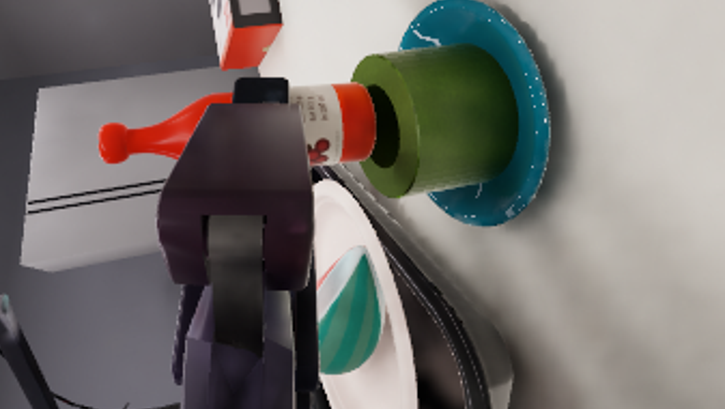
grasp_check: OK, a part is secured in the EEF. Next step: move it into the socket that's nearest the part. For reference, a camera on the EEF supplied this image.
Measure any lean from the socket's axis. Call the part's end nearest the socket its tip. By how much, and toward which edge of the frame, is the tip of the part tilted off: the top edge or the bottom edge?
3.6° toward the bottom edge

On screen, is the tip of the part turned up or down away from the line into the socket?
down

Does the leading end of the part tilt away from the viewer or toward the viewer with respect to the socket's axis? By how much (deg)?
Toward, 5.3°

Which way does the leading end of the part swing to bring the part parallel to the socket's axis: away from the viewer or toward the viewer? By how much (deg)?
Away, 5.3°
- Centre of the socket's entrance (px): (377, 126)
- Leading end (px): (364, 120)
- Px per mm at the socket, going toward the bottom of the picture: 2.4
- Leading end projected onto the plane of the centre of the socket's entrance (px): (374, 119)
